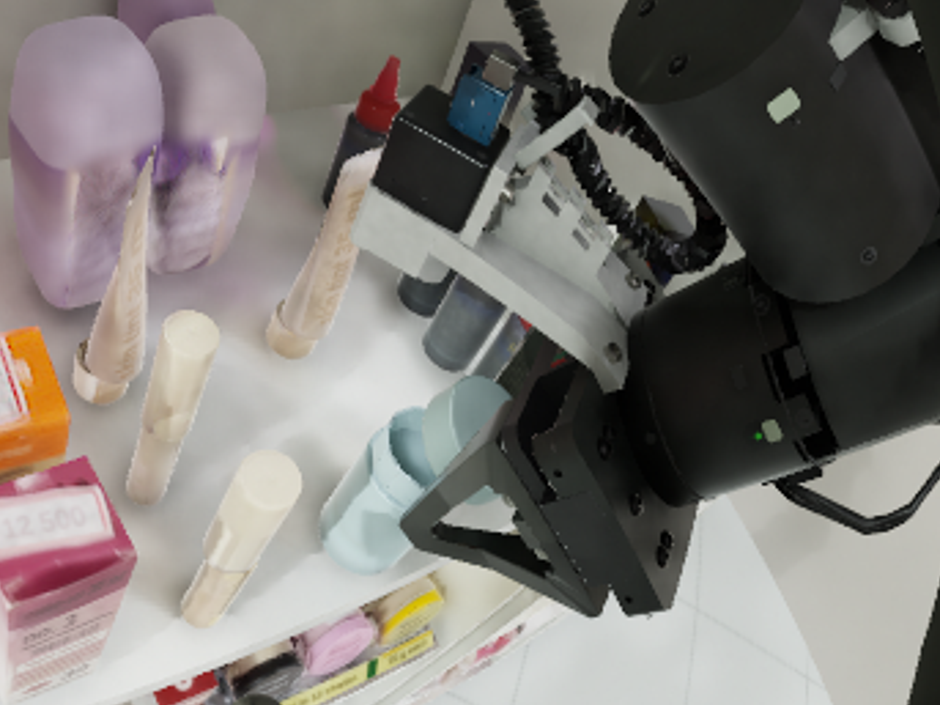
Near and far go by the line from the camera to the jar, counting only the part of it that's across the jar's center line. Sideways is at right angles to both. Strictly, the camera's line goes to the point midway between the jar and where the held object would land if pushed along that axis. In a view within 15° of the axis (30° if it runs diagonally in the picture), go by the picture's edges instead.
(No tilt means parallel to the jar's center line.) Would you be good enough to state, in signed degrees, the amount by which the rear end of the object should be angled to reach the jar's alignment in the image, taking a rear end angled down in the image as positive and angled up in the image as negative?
-18°
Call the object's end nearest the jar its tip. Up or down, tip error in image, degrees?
Up 18°
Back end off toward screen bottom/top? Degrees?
Toward screen bottom, 18°
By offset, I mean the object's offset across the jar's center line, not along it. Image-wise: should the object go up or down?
Up
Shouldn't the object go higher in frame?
Yes
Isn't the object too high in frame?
No
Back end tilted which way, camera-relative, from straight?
Away from the camera.
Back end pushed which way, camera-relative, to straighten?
Toward the camera.
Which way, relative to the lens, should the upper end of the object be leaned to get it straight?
Toward the lens
